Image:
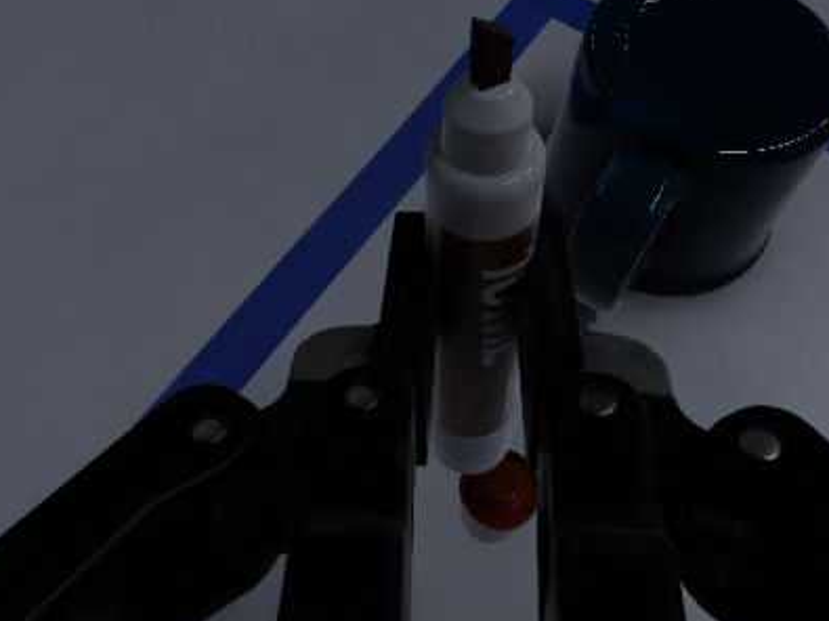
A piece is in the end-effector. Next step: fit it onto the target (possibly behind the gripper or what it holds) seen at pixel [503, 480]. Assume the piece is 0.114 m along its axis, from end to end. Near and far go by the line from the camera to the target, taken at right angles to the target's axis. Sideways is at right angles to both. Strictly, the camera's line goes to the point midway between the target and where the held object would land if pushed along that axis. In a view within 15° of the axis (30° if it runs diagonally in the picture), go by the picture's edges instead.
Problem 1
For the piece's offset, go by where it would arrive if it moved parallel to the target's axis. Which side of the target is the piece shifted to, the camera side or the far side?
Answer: The far side, 3 mm.
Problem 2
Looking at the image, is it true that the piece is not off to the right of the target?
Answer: Yes
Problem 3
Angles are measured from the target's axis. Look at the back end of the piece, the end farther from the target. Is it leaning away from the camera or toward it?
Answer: Away
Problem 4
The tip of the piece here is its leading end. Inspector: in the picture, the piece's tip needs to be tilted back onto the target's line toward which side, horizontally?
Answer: Left
